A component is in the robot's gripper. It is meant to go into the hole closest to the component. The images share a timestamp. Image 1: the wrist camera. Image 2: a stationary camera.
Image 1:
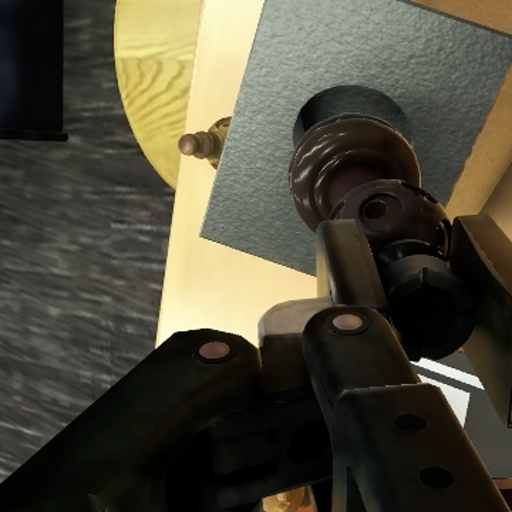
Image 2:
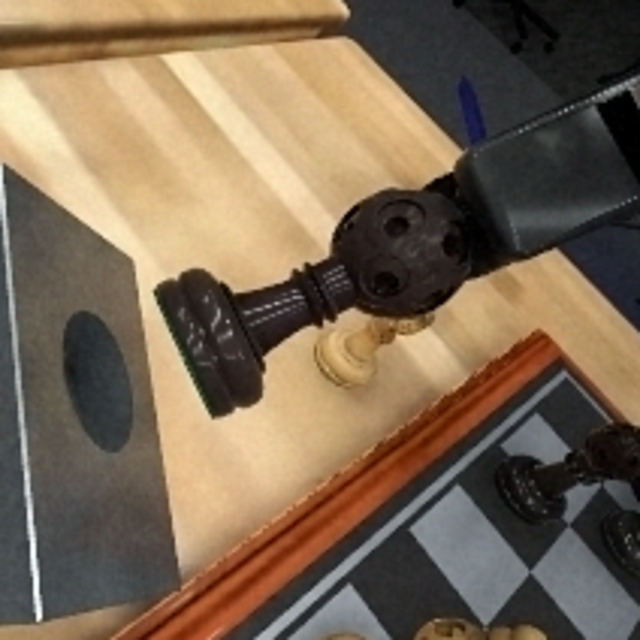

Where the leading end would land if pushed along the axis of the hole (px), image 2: [102, 374]
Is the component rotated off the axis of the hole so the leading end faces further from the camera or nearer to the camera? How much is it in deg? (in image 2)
16° nearer
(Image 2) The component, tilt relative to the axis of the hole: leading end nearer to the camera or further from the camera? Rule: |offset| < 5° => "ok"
Nearer
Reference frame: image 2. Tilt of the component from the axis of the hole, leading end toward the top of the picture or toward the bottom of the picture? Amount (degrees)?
10° down
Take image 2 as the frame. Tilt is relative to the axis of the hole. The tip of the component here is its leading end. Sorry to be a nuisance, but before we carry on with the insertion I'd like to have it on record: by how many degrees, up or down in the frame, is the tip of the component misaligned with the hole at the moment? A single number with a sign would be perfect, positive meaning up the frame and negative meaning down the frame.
-10°
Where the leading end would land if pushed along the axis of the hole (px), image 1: [358, 137]
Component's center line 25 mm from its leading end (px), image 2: [298, 301]
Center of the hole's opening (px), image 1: [352, 141]
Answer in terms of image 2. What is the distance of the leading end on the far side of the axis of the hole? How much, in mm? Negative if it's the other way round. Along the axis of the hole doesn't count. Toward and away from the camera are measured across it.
1.6
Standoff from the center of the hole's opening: 18.6 mm
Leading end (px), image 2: [182, 353]
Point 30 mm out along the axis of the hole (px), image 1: [336, 199]
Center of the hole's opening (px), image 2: [100, 380]
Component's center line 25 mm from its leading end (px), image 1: [368, 208]
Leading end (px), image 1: [349, 172]
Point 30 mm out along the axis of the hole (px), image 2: [235, 346]
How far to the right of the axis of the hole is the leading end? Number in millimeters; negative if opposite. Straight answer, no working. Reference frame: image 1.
1.3
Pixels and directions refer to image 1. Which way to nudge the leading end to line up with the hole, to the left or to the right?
Left
